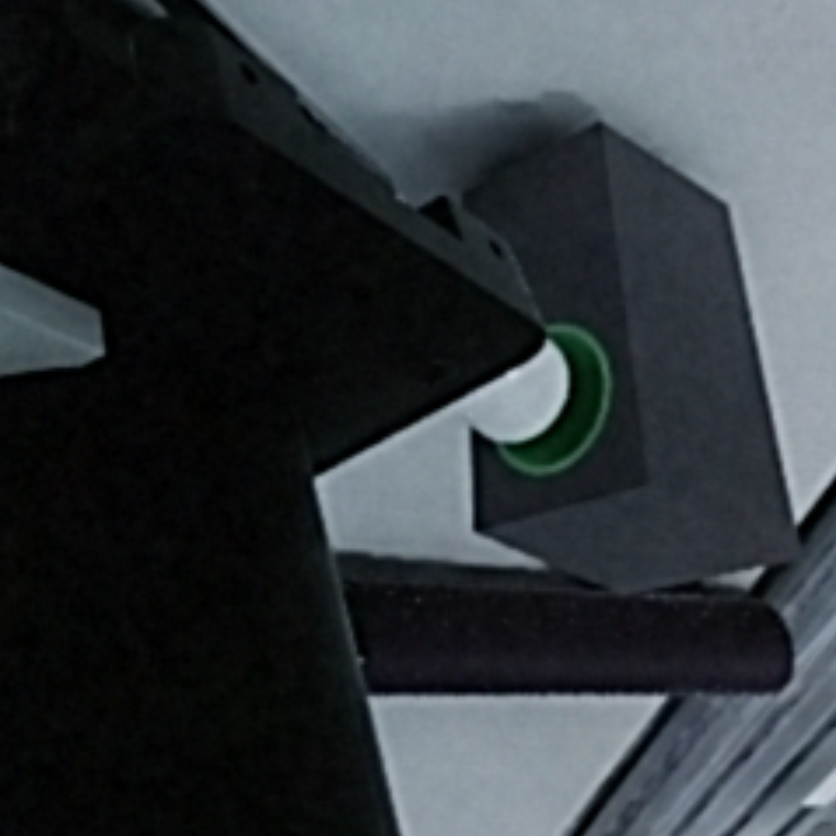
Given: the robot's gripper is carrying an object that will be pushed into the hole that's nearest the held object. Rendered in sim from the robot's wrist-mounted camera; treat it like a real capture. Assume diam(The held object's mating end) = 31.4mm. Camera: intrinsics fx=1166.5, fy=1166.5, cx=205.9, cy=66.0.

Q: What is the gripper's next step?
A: Tilt the object's back end 7° down in the image and 6° away from the camera, pivoting on its leading end. Shift the object 1 mm up in the image and 9 mm away from the camera. Then guide it straight in.
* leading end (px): [519, 389]
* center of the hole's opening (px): [547, 397]
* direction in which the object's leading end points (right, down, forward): [0.68, 0.55, 0.48]
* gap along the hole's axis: 17 mm
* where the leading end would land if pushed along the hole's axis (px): [572, 415]
